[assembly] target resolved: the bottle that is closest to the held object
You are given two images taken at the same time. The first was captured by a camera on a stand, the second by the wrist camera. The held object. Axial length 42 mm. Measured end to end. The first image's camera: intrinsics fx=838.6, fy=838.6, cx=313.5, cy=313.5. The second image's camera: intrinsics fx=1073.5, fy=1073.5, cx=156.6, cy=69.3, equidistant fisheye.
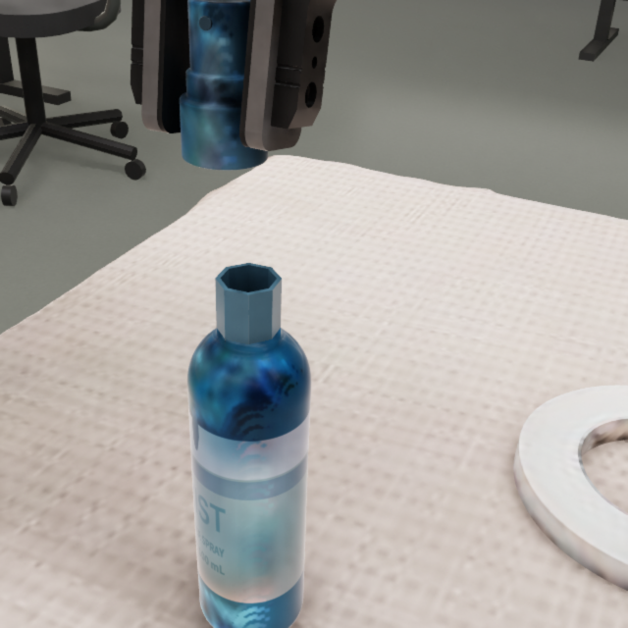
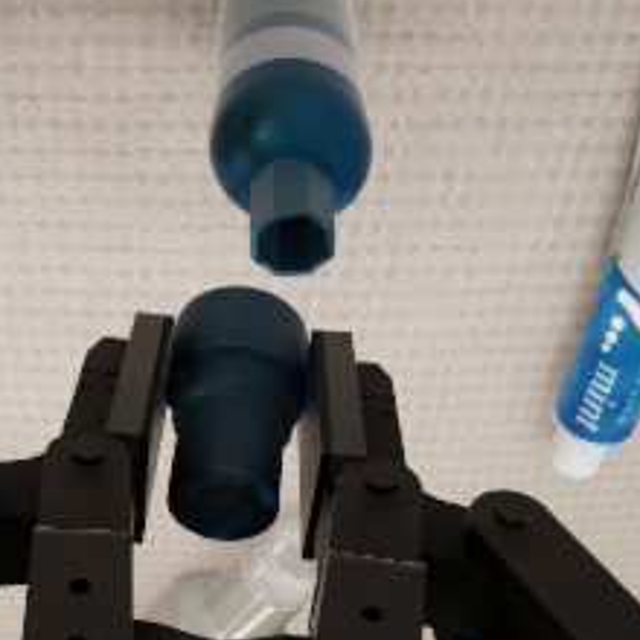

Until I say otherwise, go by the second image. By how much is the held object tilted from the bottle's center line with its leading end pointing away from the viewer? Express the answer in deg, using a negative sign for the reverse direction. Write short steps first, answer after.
Leading end at x=241, y=335
30 mm back along its center line: x=233, y=456
If it were straight, that would be at x=236, y=463
The difference has a component of 6.4 px toward the viewer
At about 3.8 px/mm, that's 6.4 / 3.8 = 1.7 mm
Its back end leans asin(1.7 / 30) = 3° that way, so its leading end points away from the viewer
So: +3

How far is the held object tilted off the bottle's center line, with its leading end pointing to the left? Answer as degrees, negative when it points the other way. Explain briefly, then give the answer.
Leading end at x=241, y=335
30 mm back along its center line: x=233, y=456
If it were straight, that would be at x=236, y=463
The difference has a component of 2.9 px to the left
At about 6.22 px/mm, that's 2.9 / 6.22 = 0.5 mm
Its back end leans asin(0.5 / 30) = 1° that way, so its leading end points to the right
So: -1

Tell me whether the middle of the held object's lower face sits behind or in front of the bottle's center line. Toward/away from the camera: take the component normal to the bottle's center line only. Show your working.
The second image: leading end at x=241, y=335, bottle at x=292, y=244
The first image: leading end at x=225, y=158, bottle at x=248, y=277
Let g be the gap along the axis, d the offset away from the second image's camera, and s the offset to the right in the second image
s ≈ -9.7 mm
In the second image it looks 16.3 mm out along the axis: 0.64 g + 0.77 d + 0.03 s = 16.3
In the first image it looks 33.1 mm out along the axis: 0.88 g - 0.43 d - 0.2 s = 33.1
Solving: g = 32.7 mm, d = -5.6 mm
So: In front
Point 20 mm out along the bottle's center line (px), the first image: x=248, y=213
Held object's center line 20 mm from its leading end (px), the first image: x=224, y=85
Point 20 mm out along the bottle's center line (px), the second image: x=293, y=310
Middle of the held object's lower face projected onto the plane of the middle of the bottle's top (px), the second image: x=245, y=223
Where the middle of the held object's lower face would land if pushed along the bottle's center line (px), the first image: x=227, y=262

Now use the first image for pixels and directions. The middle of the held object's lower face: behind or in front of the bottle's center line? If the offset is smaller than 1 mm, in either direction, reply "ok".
Behind
